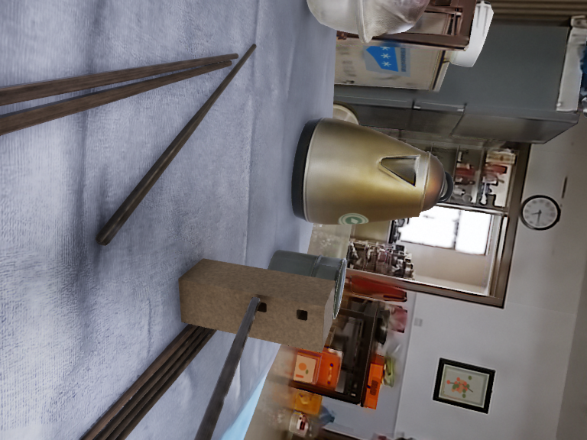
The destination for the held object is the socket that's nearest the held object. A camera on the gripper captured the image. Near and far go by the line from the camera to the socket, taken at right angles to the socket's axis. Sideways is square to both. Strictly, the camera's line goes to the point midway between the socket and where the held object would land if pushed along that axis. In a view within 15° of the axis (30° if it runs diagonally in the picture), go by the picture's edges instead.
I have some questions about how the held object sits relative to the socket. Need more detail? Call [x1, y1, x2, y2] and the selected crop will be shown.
[210, 260, 310, 360]
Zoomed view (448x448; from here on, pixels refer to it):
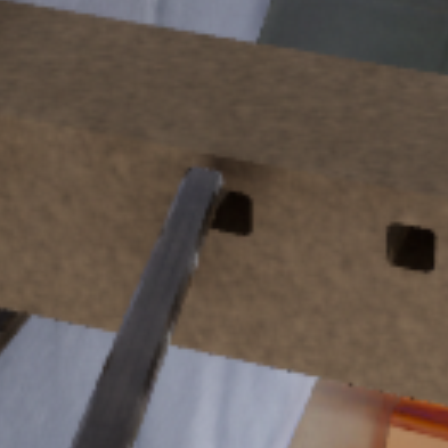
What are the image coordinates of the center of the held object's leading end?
(203, 183)
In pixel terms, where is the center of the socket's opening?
(229, 211)
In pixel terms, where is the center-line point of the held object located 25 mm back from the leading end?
(184, 234)
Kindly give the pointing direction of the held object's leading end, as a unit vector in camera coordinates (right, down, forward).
[0.02, -0.10, 0.99]
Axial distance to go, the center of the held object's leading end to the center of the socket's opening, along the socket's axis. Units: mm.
5.2 mm
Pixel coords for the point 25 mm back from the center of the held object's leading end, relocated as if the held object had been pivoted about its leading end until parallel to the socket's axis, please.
(142, 265)
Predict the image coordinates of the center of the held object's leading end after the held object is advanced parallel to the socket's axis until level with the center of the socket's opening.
(215, 167)
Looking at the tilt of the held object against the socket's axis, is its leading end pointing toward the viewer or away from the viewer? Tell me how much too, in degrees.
19° away
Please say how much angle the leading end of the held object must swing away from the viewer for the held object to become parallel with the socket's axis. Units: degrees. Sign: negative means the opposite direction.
-19
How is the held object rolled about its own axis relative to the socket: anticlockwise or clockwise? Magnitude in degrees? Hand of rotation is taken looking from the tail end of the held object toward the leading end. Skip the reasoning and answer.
8° clockwise
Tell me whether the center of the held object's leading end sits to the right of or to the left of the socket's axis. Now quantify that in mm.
6.2 mm left
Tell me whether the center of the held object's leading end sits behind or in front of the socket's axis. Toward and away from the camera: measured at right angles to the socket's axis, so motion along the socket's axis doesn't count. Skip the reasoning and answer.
In front
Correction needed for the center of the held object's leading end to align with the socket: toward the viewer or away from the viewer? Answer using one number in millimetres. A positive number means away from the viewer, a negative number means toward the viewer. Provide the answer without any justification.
5.7
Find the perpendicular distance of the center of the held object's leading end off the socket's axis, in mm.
8.4
